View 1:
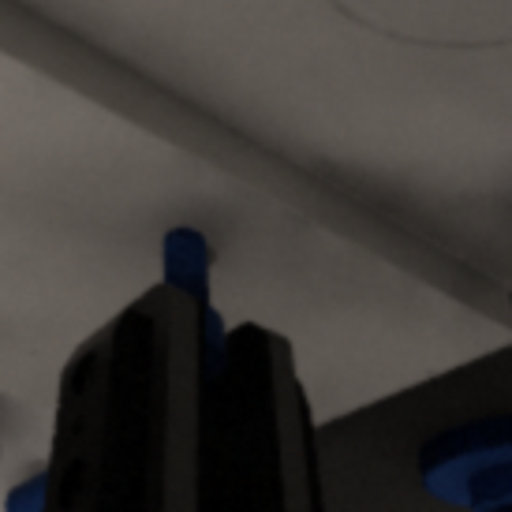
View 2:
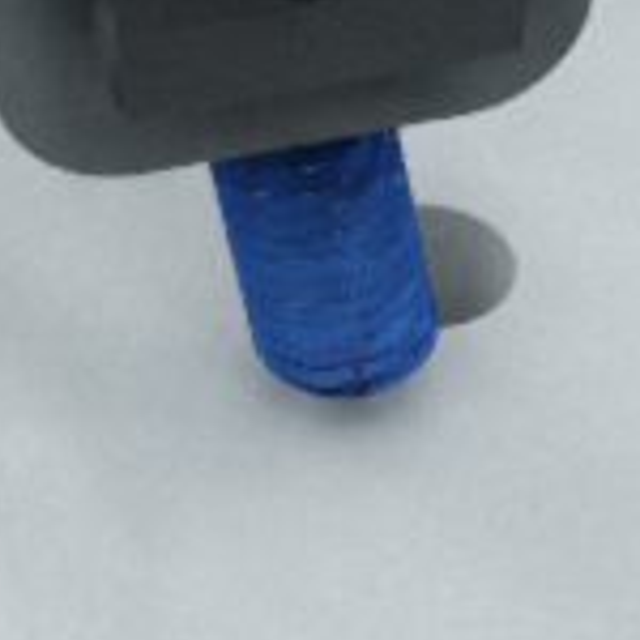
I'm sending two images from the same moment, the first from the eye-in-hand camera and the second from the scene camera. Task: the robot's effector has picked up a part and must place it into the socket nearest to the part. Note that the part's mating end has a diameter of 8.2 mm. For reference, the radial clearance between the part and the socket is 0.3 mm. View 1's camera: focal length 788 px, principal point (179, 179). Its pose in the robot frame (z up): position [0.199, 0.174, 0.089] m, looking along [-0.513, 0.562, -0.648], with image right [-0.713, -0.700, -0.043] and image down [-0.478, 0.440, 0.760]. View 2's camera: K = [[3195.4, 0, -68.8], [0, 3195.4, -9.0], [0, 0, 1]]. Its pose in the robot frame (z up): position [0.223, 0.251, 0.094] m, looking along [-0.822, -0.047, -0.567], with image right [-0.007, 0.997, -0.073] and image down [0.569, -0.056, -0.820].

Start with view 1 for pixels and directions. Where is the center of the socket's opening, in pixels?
(194, 256)

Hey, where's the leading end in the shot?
(184, 240)

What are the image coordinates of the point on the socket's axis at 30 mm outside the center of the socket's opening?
(189, 399)

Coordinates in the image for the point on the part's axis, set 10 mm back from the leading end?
(185, 279)

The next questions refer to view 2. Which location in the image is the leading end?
(346, 335)

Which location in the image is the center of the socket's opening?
(416, 262)

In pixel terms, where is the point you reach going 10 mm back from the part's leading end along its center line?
(306, 172)

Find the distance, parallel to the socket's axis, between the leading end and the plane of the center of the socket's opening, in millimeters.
1.7 mm

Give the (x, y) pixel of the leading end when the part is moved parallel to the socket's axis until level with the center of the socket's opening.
(346, 364)

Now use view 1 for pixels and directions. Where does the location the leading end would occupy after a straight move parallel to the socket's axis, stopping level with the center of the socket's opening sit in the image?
(184, 233)

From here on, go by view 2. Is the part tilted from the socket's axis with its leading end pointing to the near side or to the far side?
Far side

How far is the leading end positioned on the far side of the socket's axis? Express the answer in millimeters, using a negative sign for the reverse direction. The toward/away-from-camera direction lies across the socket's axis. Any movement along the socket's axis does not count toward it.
-7.1

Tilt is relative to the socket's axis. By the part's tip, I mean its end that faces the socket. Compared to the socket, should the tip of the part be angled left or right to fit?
Left.

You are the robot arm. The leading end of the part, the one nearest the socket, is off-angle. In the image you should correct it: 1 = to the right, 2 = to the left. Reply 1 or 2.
2

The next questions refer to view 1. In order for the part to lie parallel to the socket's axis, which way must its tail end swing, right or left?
Left

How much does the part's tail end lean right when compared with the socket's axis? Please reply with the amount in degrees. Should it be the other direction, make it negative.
4
